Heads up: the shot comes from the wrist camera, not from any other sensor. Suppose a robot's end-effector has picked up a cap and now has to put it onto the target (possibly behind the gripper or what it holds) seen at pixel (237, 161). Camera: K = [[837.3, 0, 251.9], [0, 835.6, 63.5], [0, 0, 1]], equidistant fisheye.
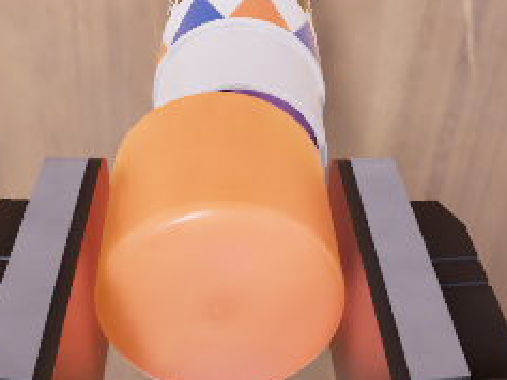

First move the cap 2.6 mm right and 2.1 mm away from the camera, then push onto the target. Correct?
Not yet. Tilt the cap's rear end 4.1 degrees away from the camera, pivoting on its leading end. Then make that move, and guide it straight on.
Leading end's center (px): (217, 186)
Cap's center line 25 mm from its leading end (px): (220, 313)
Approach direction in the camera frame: [-0.01, -0.47, 0.88]
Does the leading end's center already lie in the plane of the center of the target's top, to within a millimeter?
No
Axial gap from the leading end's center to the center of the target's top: 9.0 mm
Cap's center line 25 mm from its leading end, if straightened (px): (211, 325)
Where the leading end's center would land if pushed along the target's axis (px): (219, 147)
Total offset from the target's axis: 3.4 mm
